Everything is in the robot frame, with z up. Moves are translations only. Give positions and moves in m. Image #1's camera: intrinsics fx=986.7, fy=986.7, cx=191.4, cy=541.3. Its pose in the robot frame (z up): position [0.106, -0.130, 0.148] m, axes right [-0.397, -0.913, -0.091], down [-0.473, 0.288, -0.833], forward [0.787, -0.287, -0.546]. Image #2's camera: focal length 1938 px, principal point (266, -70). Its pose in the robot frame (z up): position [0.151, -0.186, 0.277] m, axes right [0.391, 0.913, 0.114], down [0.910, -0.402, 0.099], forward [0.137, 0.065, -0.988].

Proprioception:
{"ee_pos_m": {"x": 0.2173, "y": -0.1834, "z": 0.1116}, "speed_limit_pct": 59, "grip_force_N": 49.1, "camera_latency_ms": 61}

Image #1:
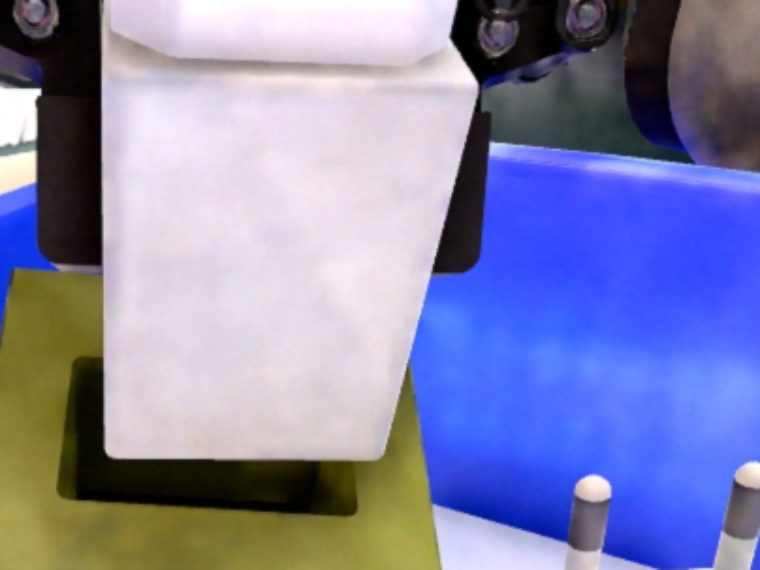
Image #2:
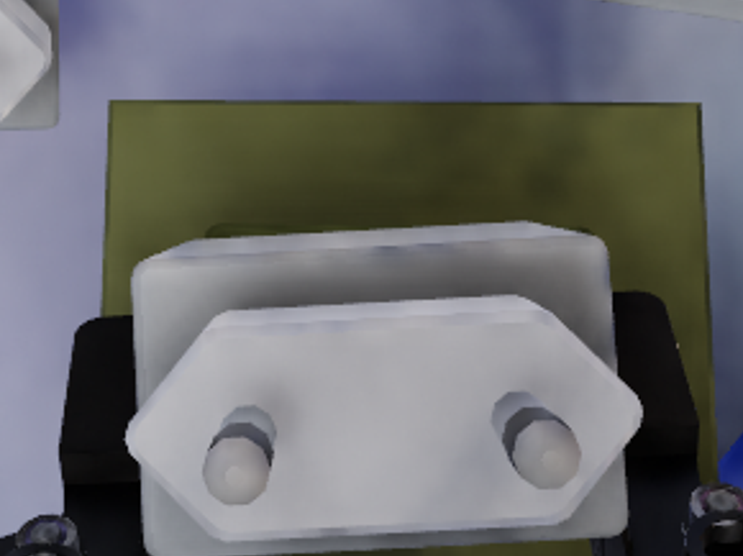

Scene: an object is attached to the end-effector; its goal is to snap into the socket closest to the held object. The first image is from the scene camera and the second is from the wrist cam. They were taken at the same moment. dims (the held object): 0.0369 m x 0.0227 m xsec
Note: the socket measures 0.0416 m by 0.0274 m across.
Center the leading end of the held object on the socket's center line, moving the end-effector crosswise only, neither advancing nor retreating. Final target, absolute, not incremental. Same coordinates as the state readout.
{"x": 0.2194, "y": -0.1806, "z": 0.1125}
